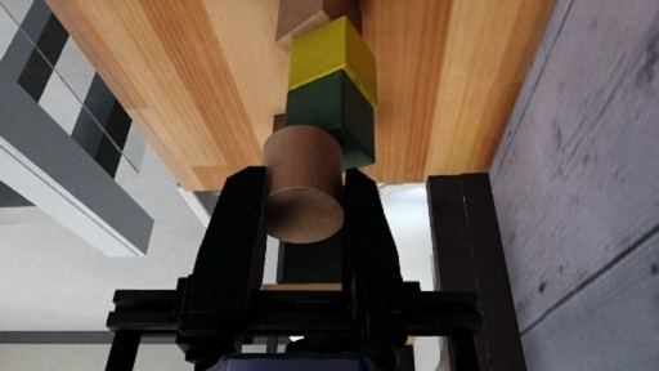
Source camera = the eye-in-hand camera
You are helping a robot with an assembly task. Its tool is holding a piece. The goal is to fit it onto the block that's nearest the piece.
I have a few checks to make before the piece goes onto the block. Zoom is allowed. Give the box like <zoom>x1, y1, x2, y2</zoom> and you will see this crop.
<zoom>130, 10, 430, 310</zoom>
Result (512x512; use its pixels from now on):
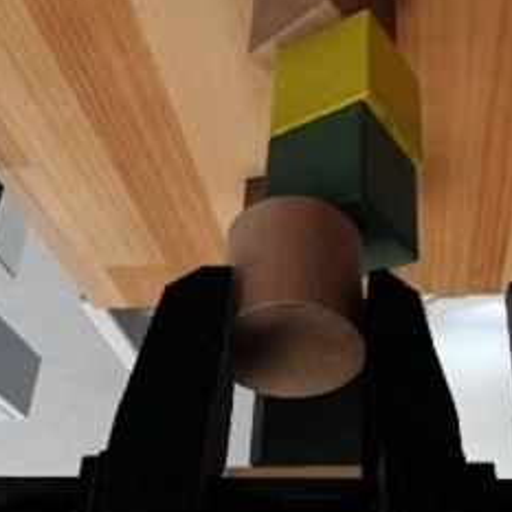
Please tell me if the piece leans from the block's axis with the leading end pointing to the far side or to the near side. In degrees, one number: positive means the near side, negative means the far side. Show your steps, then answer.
If it were straight, the piece would be seen about 56° from end-on
It's seen about 44° from end-on
Its rear end leans 56 - 44 = 12° to the near side, so its leading end points to the far side
So: -12
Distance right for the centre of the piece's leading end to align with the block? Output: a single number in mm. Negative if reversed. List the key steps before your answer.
Leading end at [293, 247], block at [341, 250]
Gap along the axis ≈ 4.7 mm
Pushed straight on, it lands at [294, 228]
Its miss has a component of 47.2 px left
Scale that way ≈ 4.59 px/mm
Offset = 47.2 / 4.59 = 10.3 mm
So: 10.3
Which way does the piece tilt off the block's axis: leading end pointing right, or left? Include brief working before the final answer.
Leading end at [293, 247]
20 mm back along its center line: [291, 319]
If it were straight, that would be at [288, 331]
The difference has a component of 3.0 px right
At about 5.14 px/mm, that's 3.0 / 5.14 = 0.6 mm
Its rear end leans asin(0.6 / 20) = 2° that way, so its leading end points left
So: Left
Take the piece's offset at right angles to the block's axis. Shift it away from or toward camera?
Away
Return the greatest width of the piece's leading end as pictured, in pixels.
135
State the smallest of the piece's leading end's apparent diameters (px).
97
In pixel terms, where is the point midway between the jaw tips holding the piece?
[291, 308]
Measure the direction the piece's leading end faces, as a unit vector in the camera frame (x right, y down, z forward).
[-0.02, -0.74, 0.67]
